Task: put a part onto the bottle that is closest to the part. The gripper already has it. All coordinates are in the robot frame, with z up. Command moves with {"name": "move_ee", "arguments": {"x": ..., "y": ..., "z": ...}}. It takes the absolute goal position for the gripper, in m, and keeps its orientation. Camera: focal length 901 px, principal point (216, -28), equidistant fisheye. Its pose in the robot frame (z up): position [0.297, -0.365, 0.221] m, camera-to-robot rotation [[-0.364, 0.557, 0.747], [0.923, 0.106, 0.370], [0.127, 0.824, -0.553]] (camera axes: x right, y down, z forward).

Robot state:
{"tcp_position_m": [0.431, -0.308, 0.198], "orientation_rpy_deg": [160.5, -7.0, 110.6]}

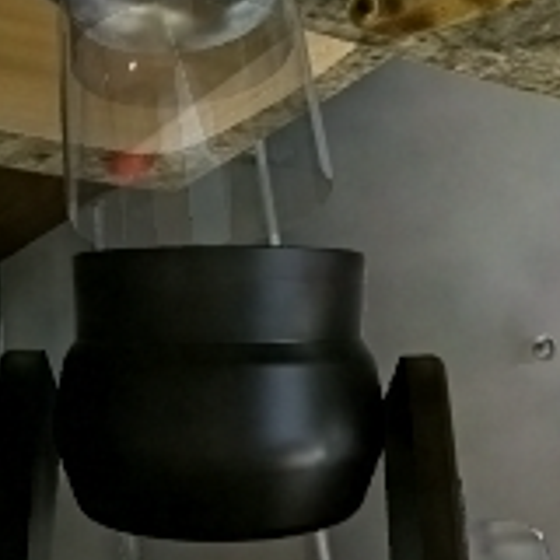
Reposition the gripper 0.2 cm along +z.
{"name": "move_ee", "arguments": {"x": 0.431, "y": -0.308, "z": 0.200}}
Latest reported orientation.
[160.5, -7.0, 110.6]
